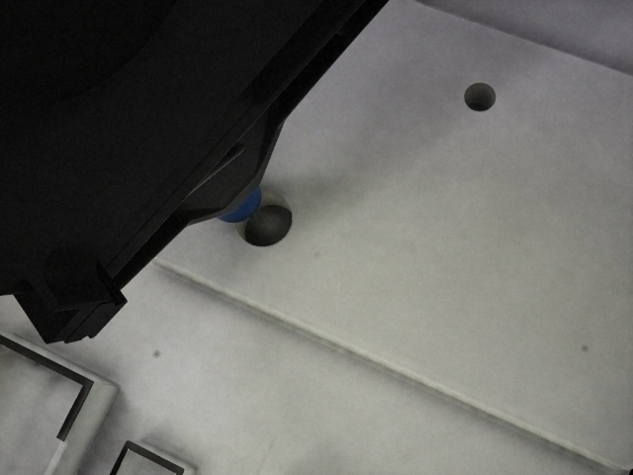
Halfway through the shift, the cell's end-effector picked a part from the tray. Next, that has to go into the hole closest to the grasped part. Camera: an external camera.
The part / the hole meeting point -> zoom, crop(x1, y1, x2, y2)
crop(140, 90, 340, 290)
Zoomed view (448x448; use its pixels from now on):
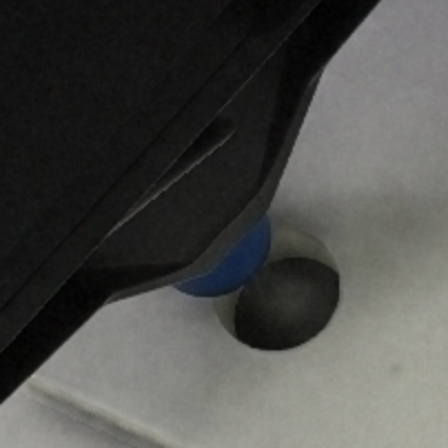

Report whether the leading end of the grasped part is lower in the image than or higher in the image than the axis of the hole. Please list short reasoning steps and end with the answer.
Leading end at (210, 238), hole at (276, 287)
Gap along the axis ≈ 4.5 mm
Pushed straight in, it lands at (218, 249)
Its miss has a component of 40.3 px toward the top of the picture
Scale that way ≈ 7.29 px/mm
Offset = 40.3 / 7.29 = 5.5 mm
Final answer: higher

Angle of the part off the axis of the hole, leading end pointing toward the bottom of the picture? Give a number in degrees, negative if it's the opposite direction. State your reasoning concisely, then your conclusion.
Leading end at (210, 238)
10 mm back along its center line: (194, 213)
If it were straight, that would be at (193, 214)
The difference has a component of 0.2 px toward the top of the picture
At about 7.65 px/mm, that's 0.2 / 7.65 = 0.0 mm
Its upper end leans asin(0.0 / 10) = 0° that way
Final answer: 0

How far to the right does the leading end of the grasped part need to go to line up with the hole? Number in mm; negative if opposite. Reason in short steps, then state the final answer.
Leading end at (210, 238), hole at (276, 287)
Gap along the axis ≈ 4.5 mm
Pushed straight in, it lands at (218, 249)
Its miss has a component of 59.0 px to the left
Scale that way ≈ 7.5 px/mm
Offset = 59.0 / 7.5 = 7.9 mm
Final answer: 7.9

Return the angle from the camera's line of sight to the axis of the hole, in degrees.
19

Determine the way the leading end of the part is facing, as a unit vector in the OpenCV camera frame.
[0.10, 0.26, 0.96]
